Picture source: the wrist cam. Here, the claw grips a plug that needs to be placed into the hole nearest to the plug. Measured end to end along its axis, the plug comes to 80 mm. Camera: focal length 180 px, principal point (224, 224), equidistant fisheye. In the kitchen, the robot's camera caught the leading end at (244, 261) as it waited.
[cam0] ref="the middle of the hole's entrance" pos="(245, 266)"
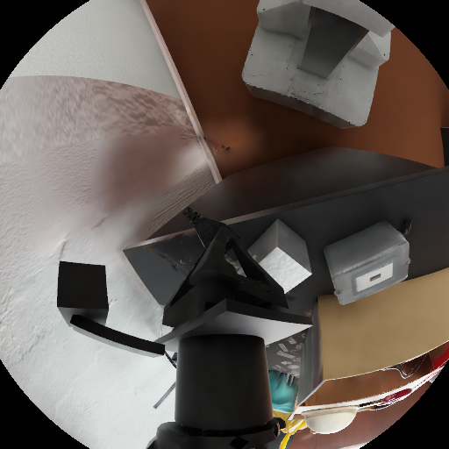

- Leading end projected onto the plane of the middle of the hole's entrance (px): (247, 263)
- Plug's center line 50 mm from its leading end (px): (208, 229)
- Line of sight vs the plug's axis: 74.2°
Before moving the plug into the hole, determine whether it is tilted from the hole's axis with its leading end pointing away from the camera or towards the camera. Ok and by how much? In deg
Away, 1.0°
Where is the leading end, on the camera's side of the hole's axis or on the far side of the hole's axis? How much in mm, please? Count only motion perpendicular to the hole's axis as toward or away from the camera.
Hard to tell from this view: probably between 3.0 mm to the camera's side and 13.0 mm to the far side. A closer look or another angle would help.
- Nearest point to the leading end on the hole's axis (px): (242, 264)
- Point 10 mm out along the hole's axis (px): (238, 260)
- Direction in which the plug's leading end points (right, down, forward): [0.75, 0.66, 0.05]
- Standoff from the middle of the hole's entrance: 3.8 mm
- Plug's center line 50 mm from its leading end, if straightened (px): (205, 233)
